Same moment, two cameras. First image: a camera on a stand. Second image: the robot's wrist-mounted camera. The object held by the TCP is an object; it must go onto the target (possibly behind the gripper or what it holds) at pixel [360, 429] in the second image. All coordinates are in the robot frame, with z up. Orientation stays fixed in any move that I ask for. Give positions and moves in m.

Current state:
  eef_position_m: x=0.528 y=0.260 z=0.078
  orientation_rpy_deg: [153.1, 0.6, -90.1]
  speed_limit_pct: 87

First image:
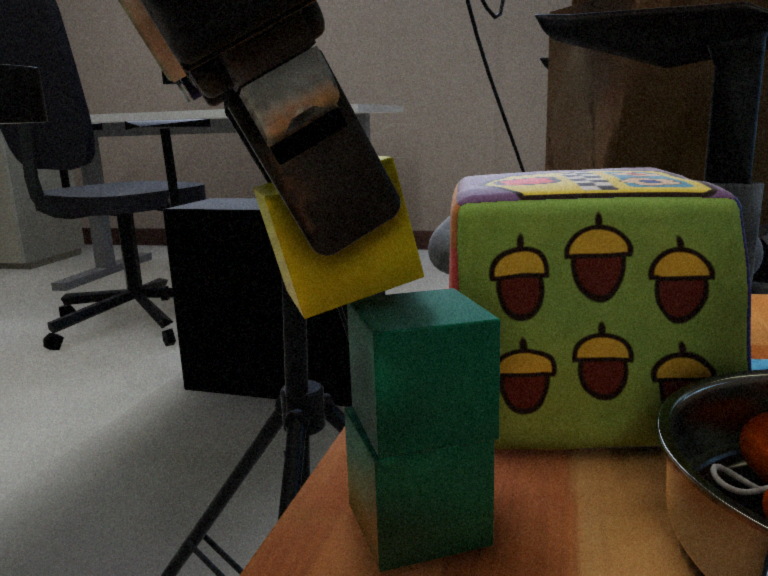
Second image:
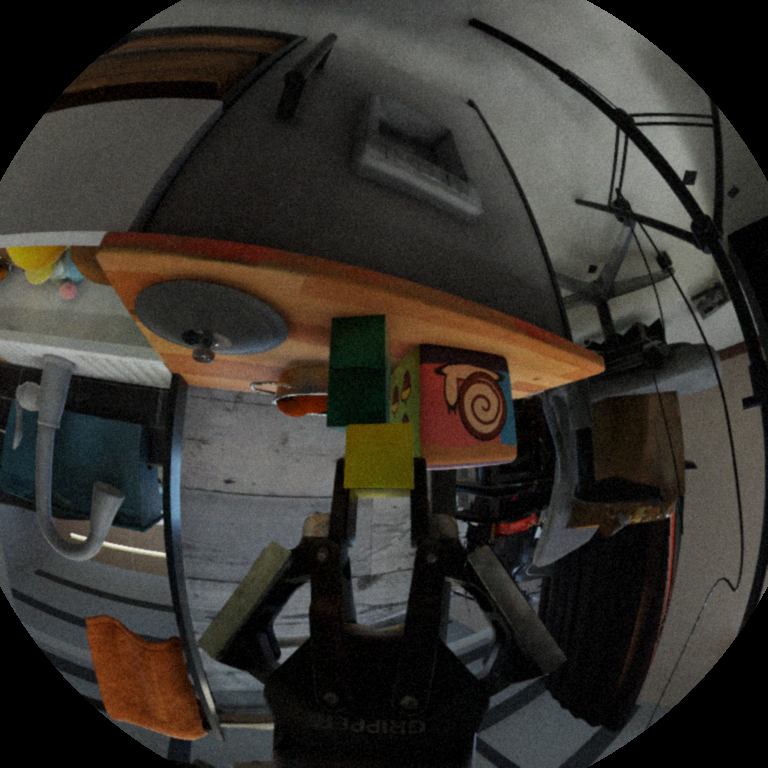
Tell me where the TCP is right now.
x=0.528 y=0.260 z=0.078
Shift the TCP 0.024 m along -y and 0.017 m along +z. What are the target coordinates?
x=0.528 y=0.236 z=0.095
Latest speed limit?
87%
